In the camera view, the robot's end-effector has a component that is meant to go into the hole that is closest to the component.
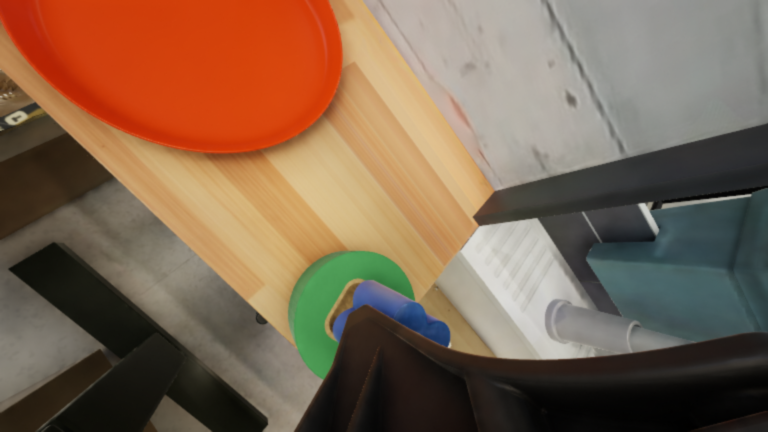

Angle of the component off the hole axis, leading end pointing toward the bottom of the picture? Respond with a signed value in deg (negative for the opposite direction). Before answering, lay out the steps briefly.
Leading end at [370, 318]
10 mm back along its center line: [379, 325]
If it were straight, that would be at [378, 323]
The difference has a component of 2.7 px toward the bottom of the picture
At about 2.01 px/mm, that's 2.7 / 2.01 = 1.3 mm
Its rear end leans asin(1.3 / 10) = 7° that way, so its leading end points toward the top of the picture
=> -7
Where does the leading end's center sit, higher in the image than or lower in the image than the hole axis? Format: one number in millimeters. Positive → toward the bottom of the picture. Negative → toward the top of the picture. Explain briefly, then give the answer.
Leading end at [370, 318], hole at [361, 315]
Gap along the axis ≈ 36.4 mm
Pushed straight in, it lands at [349, 305]
Its miss has a component of 11.4 px toward the top of the picture
Scale that way ≈ 1.53 px/mm
Offset = 11.4 / 1.53 = 7.5 mm
=> -7.5
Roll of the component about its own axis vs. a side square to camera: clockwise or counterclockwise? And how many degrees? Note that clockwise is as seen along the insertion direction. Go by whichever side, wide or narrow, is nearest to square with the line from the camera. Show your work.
Across its leading end, its midline runs from [351, 349] to [388, 290]
Square to the camera, that would run from [349, 348] to [389, 291]
So it's rolled about 4° counterclockwise
=> 4 deg counterclockwise
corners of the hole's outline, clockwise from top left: [354, 277], [395, 304], [368, 354], [323, 329]
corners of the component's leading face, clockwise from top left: [365, 273], [408, 305], [375, 362], [325, 334]
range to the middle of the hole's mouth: 19.6 cm
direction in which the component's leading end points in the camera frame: [-0.50, -0.03, 0.87]
